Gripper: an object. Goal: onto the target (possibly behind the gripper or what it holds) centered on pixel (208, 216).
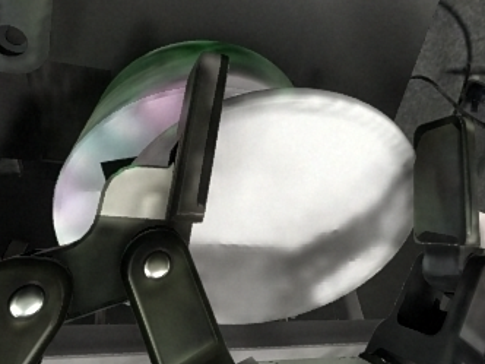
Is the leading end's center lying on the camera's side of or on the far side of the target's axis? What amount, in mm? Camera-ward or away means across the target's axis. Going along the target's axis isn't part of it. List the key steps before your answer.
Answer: Leading end at (278, 215), target at (208, 216)
Gap along the axis ≈ 10.6 mm
Pushed straight on, it lands at (273, 197)
Its miss has a component of 6.0 px towards the camera
Scale that way ≈ 2.21 px/mm
Offset = 6.0 / 2.21 = 2.7 mm
Answer: 2.7 mm to the camera's side
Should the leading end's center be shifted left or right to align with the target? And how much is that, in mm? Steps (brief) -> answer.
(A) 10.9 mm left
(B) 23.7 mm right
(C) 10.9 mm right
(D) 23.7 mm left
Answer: Leading end at (278, 215), target at (208, 216)
Gap along the axis ≈ 10.6 mm
Pushed straight on, it lands at (273, 197)
Its miss has a component of 66.6 px right
Scale that way ≈ 2.81 px/mm
Offset = 66.6 / 2.81 = 23.7 mm
Answer: D
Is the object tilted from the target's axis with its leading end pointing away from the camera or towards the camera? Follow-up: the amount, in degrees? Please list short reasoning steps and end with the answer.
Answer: If it were straight, the object would be seen about 40° from end-on
It's seen about 48° from end-on
Its tail end leans 48 - 40 = 8° away from the camera, so its leading end points towards the camera
Answer: 8 degrees towards
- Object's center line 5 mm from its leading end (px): (280, 226)
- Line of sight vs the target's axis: 39 degrees
